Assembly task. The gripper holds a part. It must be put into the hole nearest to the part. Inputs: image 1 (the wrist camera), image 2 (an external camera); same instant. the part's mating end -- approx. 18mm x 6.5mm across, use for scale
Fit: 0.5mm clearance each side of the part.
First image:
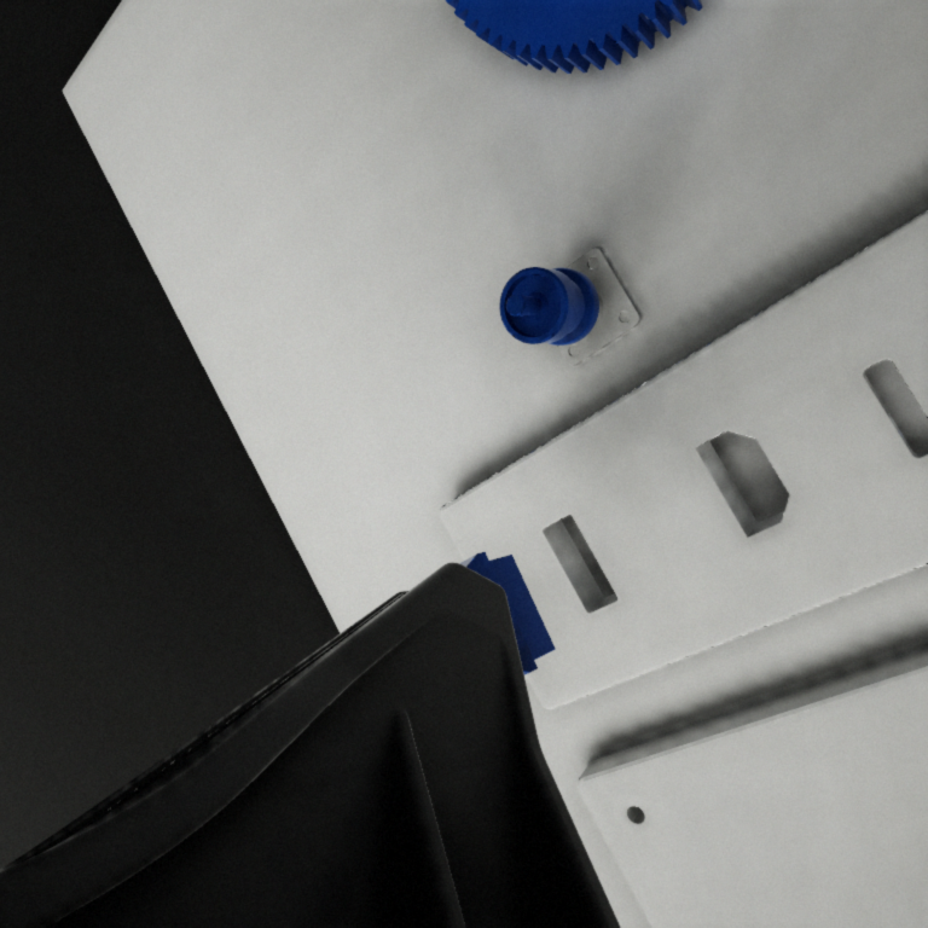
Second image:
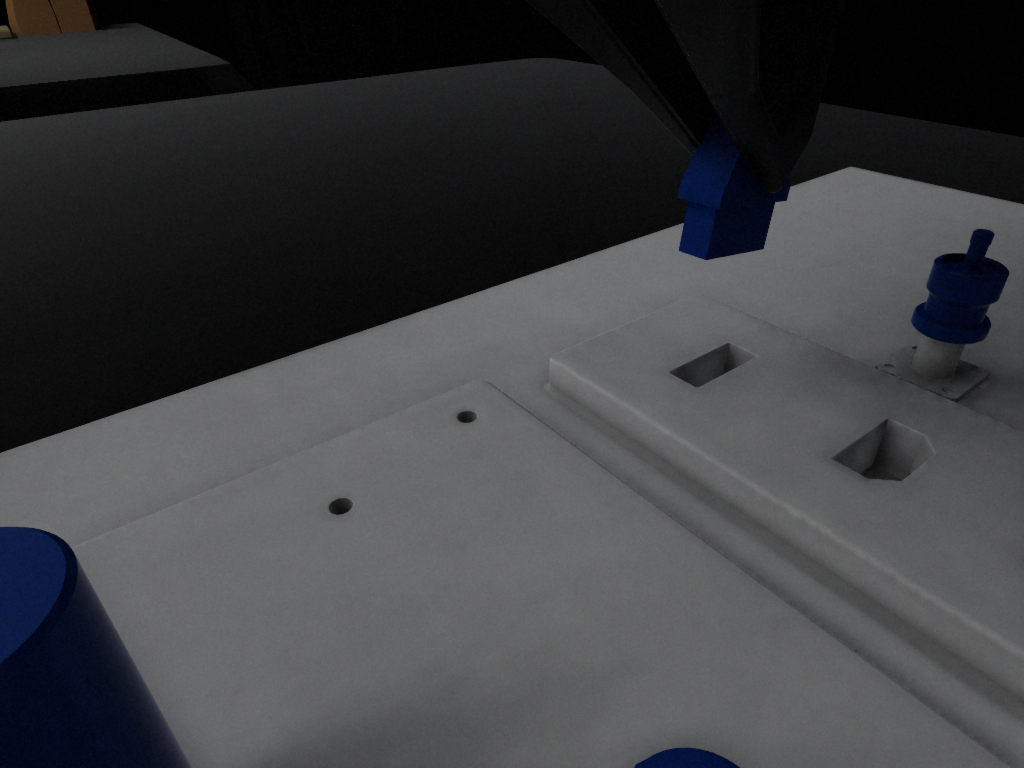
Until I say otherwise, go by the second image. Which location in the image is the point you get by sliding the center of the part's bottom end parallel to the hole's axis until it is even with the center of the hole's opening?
(704,359)

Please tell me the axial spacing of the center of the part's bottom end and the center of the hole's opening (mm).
24.6

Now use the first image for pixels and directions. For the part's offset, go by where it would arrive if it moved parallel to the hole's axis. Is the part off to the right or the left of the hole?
It's off to the left.

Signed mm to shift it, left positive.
-1.7 mm

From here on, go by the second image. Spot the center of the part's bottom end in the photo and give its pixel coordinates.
(722,249)

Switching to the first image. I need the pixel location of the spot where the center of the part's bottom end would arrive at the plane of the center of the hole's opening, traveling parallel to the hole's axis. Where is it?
(571,569)

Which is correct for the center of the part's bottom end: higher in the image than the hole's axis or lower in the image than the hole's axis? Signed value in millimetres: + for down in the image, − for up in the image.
1.4

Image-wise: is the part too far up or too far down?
Too far down

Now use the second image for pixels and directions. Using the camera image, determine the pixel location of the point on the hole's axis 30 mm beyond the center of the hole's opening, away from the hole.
(737,225)

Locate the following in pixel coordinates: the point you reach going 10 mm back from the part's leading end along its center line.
(733,197)

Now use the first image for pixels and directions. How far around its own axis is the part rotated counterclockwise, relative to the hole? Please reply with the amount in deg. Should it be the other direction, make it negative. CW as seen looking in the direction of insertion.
0

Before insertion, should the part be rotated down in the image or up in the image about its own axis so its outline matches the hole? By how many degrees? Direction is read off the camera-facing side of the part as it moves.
0°

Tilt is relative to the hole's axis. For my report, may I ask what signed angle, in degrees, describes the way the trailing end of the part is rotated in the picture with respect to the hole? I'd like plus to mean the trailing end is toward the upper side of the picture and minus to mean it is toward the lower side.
+6°

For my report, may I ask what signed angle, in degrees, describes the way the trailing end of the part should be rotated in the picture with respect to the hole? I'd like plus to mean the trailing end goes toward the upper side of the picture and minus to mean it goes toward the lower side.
-6°

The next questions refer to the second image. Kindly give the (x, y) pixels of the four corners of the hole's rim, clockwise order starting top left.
(668,371), (729,341), (758,355), (697,387)

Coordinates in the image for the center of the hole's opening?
(714,363)

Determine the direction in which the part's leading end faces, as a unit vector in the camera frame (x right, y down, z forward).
[-0.07, 0.89, 0.45]

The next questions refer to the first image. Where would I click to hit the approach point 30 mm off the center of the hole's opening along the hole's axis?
(515,611)

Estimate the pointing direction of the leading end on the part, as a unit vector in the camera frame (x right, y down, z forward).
[0.57, -0.05, 0.82]

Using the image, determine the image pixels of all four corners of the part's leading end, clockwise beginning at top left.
(485,568), (511,554), (555,649), (527,661)

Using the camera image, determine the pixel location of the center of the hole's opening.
(579,564)

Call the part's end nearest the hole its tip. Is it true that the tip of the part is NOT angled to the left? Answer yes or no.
yes

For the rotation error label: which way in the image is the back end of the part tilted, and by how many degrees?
Left, 6°

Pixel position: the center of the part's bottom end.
(519,607)

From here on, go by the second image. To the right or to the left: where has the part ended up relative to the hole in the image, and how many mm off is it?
To the left, 2.0 mm

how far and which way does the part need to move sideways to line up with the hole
2.0 mm right
